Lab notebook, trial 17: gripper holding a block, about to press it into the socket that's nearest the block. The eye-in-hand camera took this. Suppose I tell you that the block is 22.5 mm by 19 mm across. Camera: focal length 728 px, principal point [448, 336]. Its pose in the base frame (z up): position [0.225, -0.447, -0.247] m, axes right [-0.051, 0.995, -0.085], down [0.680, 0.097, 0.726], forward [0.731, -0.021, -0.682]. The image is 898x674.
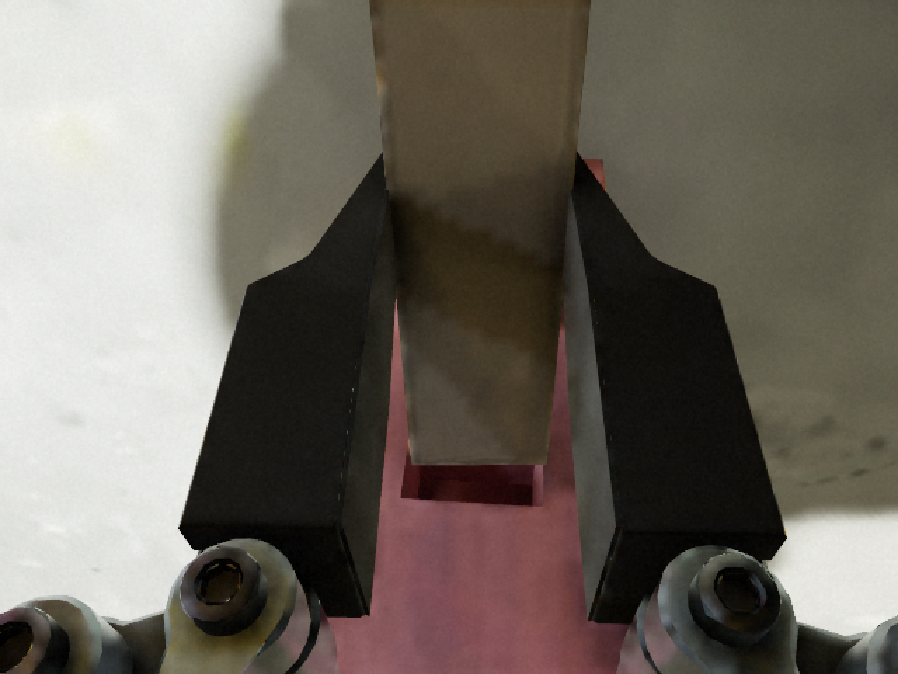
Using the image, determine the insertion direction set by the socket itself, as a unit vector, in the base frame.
[1.00, 0.07, 0.00]

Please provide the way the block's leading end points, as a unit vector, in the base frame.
[0.99, 0.09, 0.11]

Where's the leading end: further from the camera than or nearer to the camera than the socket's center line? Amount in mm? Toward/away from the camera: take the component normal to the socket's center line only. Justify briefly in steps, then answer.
Leading end at [478, 423], socket at [474, 451]
Gap along the axis ≈ 11.6 mm
Pushed straight in, it lands at [477, 460]
Its miss has a component of 9.6 px nearer to the camera
Scale that way ≈ 4.48 px/mm
Offset = 9.6 / 4.48 = 2.1 mm
So: Nearer, 2.1 mm

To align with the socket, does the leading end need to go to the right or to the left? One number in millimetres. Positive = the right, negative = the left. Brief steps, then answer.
Leading end at [478, 423], socket at [474, 451]
Gap along the axis ≈ 11.6 mm
Pushed straight in, it lands at [477, 460]
Its miss has a component of 2.9 px to the right
Scale that way ≈ 5.33 px/mm
Offset = 2.9 / 5.33 = 0.5 mm
So: -0.5

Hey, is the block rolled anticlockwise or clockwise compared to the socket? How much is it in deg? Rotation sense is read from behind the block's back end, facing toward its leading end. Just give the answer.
Anticlockwise, 4 degrees

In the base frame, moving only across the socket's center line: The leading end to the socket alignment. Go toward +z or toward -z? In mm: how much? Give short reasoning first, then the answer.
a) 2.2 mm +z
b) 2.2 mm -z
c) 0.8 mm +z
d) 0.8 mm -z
Move to the right ≈ -0.5 mm, along [-0.07, 1.00, -0.04]
Move further from the camera ≈ 2.2 mm, along [0.00, -0.04, -1.00]
z: -0.5 × -0.04 + 2.2 × -1.0 = -2.2 mm
So: b

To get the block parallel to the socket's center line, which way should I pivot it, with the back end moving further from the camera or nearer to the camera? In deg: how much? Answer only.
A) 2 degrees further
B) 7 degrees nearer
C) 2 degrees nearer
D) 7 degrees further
B

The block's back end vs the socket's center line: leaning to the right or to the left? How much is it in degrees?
Left, 1 degree
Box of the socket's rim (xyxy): [400, 401, 543, 507]
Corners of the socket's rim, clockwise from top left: [413, 401], [542, 408], [543, 507], [400, 498]
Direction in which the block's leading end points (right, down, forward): [0.03, 0.76, 0.64]
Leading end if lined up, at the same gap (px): [475, 413]
